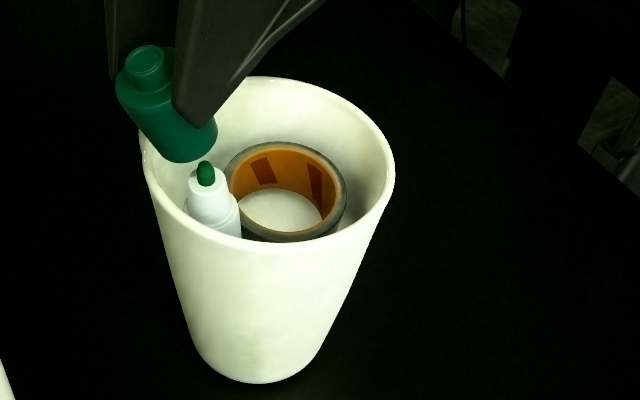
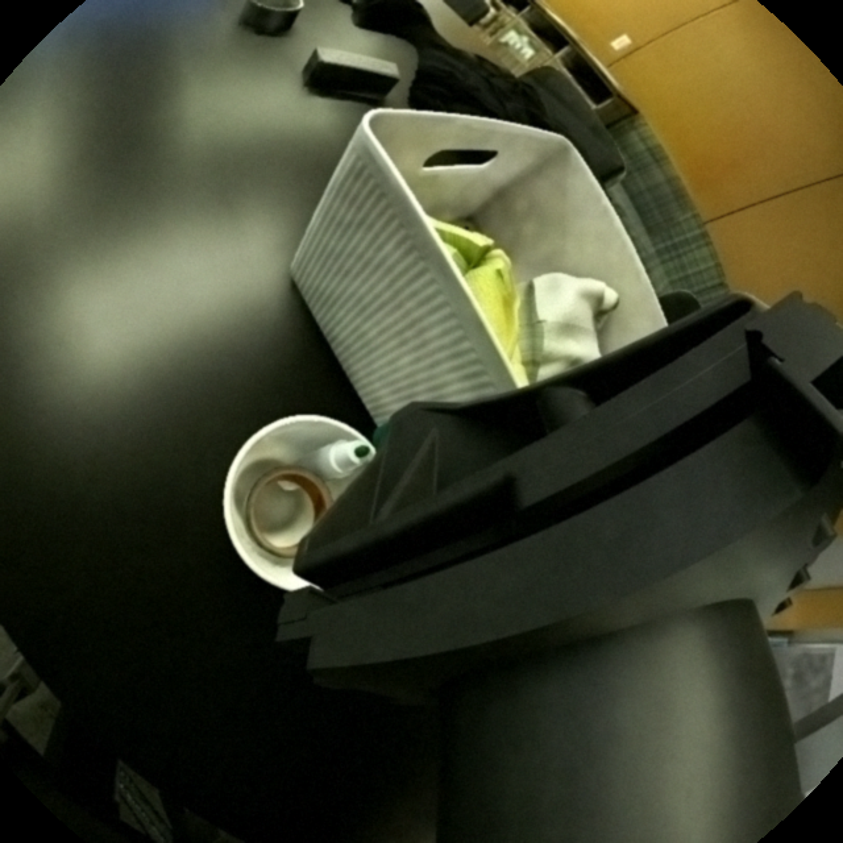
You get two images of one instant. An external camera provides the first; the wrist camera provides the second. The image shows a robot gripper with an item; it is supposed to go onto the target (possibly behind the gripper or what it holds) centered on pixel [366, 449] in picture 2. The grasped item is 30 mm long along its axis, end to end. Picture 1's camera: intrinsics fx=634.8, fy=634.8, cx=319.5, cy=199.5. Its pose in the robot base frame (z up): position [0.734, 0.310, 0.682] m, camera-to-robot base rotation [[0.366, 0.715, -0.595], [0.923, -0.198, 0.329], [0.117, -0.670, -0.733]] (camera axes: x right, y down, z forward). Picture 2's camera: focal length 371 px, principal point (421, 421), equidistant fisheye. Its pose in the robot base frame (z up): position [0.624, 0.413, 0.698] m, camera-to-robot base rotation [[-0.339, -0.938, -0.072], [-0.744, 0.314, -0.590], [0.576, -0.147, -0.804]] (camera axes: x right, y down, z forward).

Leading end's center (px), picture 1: (187, 137)
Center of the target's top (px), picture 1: (204, 163)
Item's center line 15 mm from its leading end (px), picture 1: (167, 102)
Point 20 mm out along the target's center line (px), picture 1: (203, 108)
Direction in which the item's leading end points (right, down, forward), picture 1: [0.16, 0.49, 0.86]
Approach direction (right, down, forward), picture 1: [-0.12, 0.67, 0.73]
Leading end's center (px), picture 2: (387, 445)
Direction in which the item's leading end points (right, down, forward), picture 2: [-0.75, 0.34, 0.57]
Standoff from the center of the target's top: 10.6 mm
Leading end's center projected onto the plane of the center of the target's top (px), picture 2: (375, 447)
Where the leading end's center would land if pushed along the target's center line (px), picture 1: (189, 165)

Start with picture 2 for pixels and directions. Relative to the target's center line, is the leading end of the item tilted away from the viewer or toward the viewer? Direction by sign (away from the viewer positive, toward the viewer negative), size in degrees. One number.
-18

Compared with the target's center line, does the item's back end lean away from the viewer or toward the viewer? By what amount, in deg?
18 degrees away

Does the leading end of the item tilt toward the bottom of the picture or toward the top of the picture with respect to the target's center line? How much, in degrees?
10 degrees down

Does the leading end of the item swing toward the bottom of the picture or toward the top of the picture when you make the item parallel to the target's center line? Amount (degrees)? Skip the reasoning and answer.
10 degrees up

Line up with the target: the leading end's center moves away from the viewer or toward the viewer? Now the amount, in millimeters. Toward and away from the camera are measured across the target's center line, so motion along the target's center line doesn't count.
4.3 mm toward

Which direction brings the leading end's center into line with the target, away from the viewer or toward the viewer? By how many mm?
4.3 mm toward
